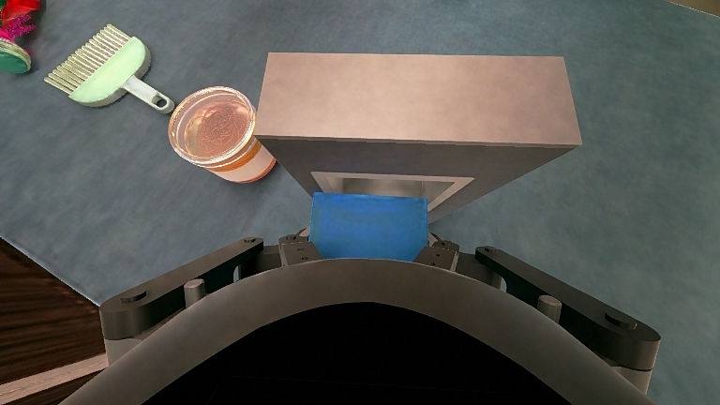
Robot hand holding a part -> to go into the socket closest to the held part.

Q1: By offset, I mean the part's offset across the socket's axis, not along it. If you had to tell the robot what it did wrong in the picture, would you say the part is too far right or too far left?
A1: I'd say it's too far left.
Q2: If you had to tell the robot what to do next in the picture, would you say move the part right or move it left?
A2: I'd say move it right.
